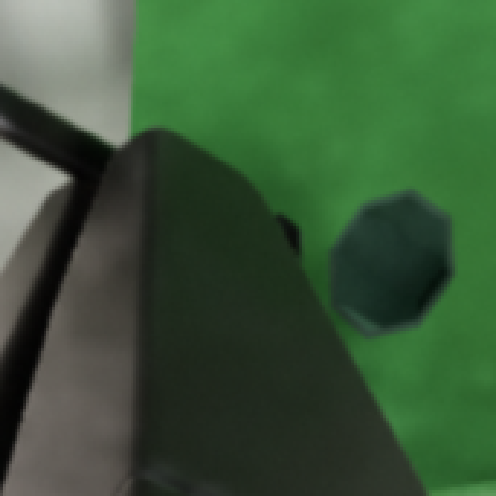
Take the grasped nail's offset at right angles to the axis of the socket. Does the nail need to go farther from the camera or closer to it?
Farther from the camera, by 1.3 mm.

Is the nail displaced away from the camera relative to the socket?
No

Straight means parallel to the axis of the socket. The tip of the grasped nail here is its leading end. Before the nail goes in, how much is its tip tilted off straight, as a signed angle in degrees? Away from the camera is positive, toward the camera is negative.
-5°

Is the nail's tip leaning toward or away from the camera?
It's leaning toward the camera.

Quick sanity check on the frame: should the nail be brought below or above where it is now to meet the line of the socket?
Above
